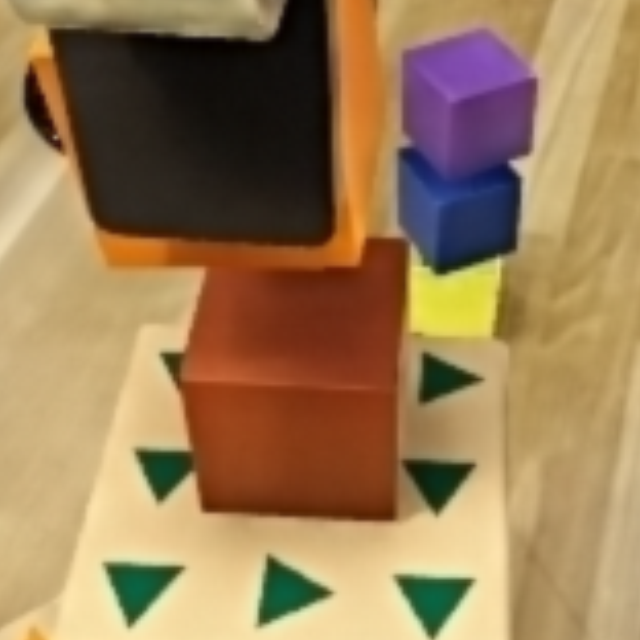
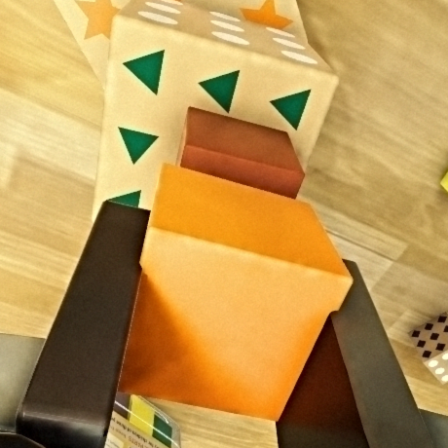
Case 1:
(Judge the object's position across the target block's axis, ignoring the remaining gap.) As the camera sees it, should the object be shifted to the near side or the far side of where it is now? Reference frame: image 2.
the far side

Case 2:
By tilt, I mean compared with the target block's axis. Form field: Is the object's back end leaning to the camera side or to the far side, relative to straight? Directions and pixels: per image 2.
The back end leans 5.9° to the camera side.

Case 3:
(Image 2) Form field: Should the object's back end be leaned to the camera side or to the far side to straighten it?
The back end should be leaned 5.9° to the far side.

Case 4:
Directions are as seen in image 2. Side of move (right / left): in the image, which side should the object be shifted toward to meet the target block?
Right

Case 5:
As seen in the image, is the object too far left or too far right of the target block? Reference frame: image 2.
Too far left

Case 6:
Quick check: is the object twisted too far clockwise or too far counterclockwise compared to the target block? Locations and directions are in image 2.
clockwise

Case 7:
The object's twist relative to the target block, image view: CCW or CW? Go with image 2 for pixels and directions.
CW
